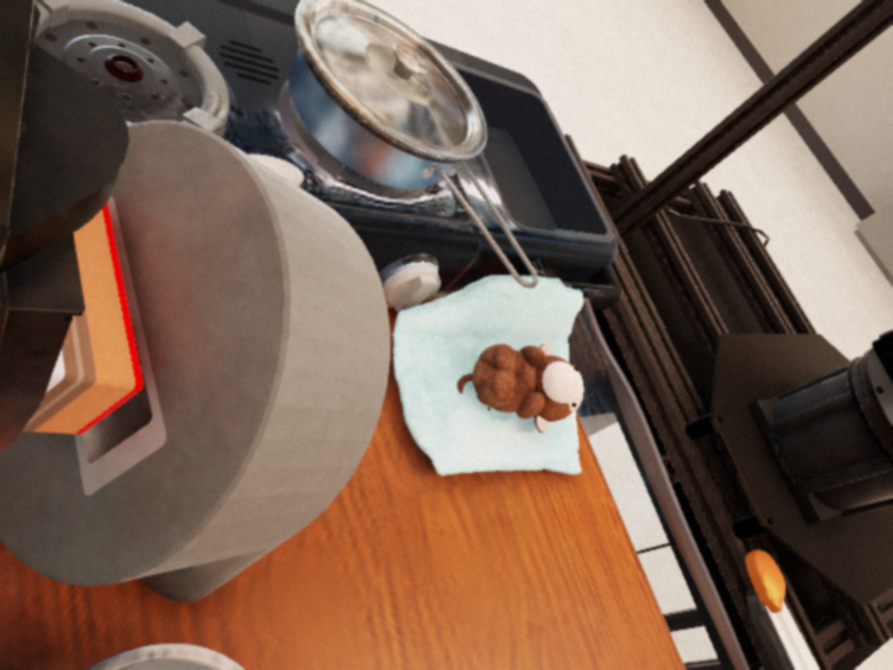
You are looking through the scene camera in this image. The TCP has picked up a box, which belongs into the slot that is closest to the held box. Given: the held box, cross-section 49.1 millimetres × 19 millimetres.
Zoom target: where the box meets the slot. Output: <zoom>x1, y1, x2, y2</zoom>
<zoom>0, 80, 540, 620</zoom>
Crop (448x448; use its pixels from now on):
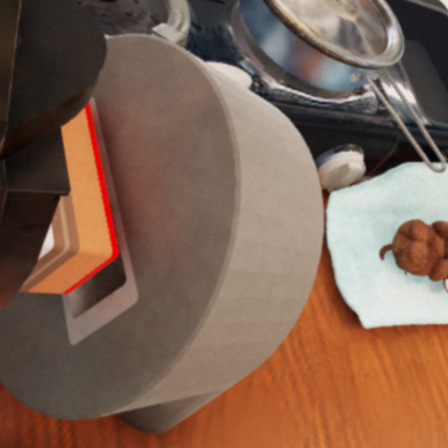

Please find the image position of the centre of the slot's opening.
(82, 214)

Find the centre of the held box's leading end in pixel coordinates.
(80, 190)

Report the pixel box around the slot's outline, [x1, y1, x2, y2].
[44, 117, 128, 319]

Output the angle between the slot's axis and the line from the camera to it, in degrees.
55°

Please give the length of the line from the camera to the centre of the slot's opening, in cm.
14.7 cm

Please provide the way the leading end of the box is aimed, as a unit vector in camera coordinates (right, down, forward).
[0.41, 0.20, 0.89]

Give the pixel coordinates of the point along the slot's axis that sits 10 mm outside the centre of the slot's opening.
(43, 207)

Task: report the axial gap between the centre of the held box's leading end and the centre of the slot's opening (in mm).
3 mm

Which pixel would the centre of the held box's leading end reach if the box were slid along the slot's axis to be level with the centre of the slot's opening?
(91, 193)

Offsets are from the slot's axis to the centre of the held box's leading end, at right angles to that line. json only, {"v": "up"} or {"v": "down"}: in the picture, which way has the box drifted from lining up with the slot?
{"v": "up"}

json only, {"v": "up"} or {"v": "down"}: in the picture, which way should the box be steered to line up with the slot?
{"v": "down"}

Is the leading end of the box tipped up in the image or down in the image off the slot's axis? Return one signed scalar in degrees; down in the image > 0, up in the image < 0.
1

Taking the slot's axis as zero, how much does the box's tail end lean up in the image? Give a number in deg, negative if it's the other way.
1

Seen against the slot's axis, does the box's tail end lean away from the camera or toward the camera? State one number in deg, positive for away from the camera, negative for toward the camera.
1

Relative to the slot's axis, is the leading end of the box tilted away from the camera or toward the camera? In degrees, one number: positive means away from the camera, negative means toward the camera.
-1

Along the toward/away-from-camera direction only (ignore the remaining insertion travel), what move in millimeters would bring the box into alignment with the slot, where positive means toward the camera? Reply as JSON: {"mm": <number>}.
{"mm": -1}
